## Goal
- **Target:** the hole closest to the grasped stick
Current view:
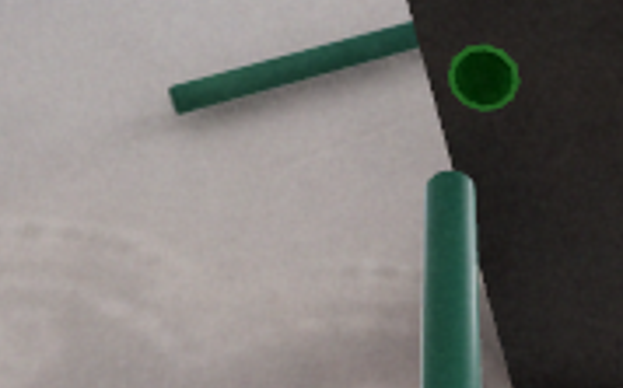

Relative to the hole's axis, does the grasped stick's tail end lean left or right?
Right
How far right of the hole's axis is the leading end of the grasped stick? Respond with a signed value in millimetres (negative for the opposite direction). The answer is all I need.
-0.4
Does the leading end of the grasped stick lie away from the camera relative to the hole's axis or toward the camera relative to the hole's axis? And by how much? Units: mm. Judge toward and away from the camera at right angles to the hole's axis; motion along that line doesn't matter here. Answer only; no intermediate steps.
Away, 4.5 mm
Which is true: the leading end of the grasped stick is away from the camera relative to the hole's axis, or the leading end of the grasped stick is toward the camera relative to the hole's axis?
Away
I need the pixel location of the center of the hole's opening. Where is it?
x=483, y=78
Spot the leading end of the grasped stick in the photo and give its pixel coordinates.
x=449, y=189
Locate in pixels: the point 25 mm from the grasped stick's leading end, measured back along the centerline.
x=450, y=373
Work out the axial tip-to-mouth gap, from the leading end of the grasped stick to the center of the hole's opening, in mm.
13.3 mm
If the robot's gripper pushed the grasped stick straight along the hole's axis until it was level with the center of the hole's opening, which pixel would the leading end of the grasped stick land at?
x=469, y=114
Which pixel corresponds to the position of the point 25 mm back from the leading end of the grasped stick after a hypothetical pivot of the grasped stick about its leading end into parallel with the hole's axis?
x=401, y=365
